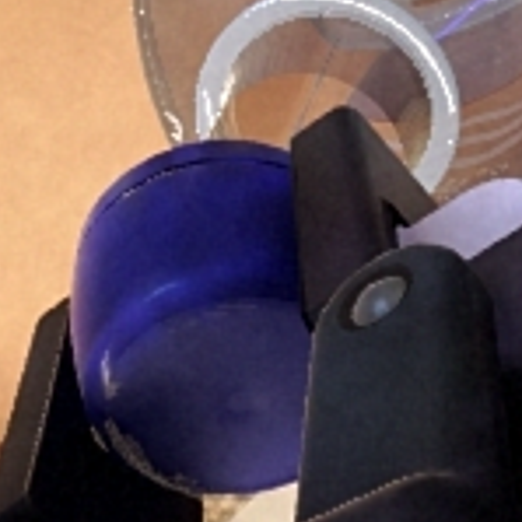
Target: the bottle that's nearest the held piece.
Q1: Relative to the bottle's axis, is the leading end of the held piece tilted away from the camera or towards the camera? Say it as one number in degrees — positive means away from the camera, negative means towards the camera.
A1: -5
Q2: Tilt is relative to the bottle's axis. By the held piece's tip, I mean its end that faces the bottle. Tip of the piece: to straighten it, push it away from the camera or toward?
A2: Away
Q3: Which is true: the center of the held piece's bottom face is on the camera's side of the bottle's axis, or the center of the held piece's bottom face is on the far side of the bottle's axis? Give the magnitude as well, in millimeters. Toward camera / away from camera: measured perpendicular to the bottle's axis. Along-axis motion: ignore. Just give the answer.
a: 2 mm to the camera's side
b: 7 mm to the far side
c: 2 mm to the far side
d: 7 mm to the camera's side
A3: b
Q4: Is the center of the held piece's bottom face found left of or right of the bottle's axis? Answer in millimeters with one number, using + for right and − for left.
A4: -5
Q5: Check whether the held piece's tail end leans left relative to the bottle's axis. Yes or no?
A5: No
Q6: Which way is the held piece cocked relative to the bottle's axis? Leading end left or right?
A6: Left
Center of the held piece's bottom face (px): (216,253)
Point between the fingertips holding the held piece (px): (245,277)
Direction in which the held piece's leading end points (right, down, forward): [-0.06, -0.59, 0.80]
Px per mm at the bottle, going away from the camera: 8.2
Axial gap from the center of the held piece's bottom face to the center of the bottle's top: 14 mm
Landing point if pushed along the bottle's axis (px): (241,202)
